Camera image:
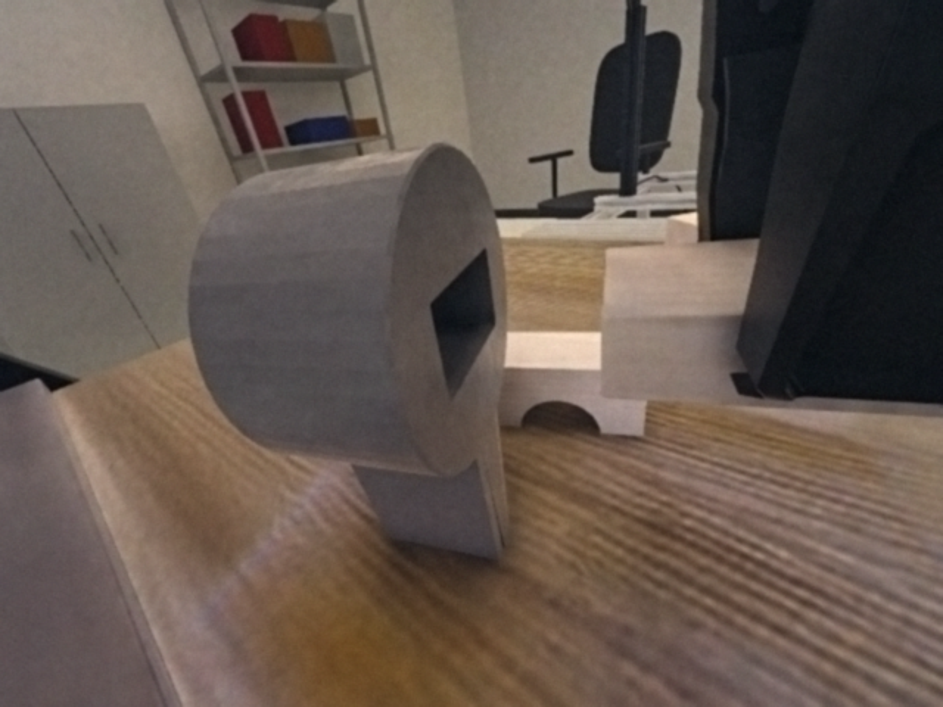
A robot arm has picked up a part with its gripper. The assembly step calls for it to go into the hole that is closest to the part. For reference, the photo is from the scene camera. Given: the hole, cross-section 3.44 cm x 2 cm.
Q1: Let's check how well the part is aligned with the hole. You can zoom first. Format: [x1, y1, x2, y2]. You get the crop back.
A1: [280, 20, 830, 570]
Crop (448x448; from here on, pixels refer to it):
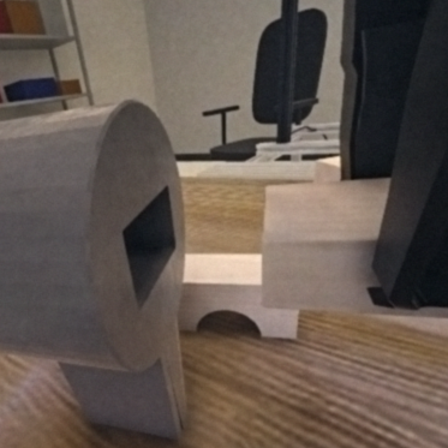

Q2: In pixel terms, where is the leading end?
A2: [263, 239]

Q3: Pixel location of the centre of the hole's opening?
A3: [155, 241]

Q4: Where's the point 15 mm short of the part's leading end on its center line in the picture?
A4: [342, 239]

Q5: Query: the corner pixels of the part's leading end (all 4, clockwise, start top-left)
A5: [265, 184], [264, 239], [261, 309], [261, 240]

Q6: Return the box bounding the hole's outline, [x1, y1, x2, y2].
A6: [121, 184, 176, 312]

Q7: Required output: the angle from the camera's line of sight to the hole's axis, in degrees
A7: 71°

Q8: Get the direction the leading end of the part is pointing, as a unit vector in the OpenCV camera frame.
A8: [-0.94, -0.02, 0.33]

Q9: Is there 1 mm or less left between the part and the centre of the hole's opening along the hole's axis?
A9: no

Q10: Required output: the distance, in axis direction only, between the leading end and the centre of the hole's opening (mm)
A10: 26 mm

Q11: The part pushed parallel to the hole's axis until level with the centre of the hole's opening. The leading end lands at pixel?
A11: [148, 240]

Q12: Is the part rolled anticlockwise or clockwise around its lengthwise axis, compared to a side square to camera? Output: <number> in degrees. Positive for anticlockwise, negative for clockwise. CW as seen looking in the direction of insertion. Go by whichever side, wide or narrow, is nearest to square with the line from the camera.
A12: 27

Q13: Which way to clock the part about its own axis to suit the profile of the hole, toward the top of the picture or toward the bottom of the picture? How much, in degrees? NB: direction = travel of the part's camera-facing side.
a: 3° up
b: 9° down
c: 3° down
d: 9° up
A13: a

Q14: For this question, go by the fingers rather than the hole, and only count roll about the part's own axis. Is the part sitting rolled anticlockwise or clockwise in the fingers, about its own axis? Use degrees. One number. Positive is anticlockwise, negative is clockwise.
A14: 1

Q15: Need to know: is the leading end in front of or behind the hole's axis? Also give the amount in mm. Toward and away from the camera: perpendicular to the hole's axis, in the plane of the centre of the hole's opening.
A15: in front, 5 mm

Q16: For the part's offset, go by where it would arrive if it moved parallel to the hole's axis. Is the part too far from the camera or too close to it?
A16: Too close to the camera, by 5 mm.
